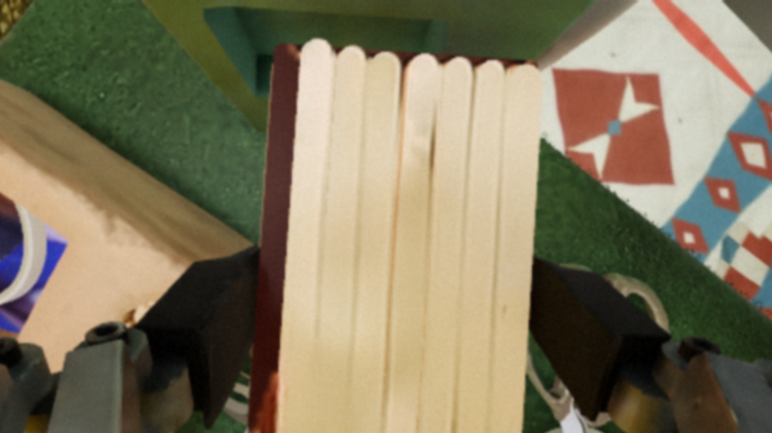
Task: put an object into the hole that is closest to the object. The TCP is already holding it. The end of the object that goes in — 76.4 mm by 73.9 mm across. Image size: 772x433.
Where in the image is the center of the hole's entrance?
[334, 68]

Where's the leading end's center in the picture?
[397, 97]

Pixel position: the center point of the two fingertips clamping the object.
[389, 242]

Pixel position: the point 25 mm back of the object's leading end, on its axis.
[395, 166]

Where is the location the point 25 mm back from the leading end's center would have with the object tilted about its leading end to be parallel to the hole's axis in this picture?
[396, 166]

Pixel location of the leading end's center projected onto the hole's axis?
[333, 107]

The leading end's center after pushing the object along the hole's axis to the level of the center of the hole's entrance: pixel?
[398, 54]

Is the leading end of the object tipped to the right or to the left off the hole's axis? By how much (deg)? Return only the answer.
right, 1°

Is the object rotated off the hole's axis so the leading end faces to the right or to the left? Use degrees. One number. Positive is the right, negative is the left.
1

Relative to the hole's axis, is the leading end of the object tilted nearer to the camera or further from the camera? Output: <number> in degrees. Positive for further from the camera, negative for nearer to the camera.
1

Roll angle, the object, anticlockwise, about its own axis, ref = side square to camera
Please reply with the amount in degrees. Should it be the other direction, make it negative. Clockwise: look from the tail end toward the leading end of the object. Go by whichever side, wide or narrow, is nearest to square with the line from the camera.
-5

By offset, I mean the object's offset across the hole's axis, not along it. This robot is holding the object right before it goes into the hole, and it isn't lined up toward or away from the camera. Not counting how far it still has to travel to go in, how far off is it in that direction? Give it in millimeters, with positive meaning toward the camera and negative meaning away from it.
+13.2 mm

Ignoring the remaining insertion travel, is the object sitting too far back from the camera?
No.

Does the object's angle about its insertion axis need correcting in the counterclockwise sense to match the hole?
No.

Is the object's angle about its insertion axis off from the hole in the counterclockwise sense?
Yes.

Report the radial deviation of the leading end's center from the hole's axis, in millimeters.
27.3 mm
